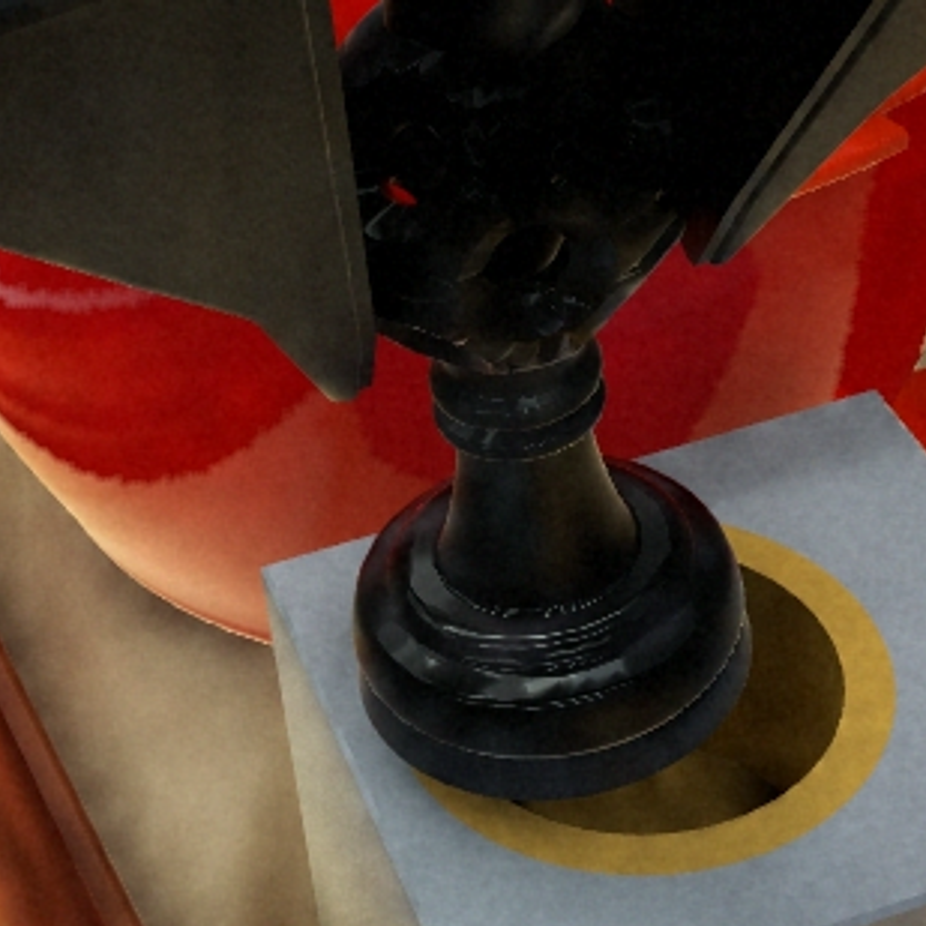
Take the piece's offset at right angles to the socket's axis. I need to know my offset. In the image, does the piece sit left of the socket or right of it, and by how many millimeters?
Left of it, 6.7 mm

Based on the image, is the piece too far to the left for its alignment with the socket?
Yes

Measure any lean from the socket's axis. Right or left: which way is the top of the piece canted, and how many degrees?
Left, 4 degrees

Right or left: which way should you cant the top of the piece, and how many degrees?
Right, 4 degrees

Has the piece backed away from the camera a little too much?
Yes
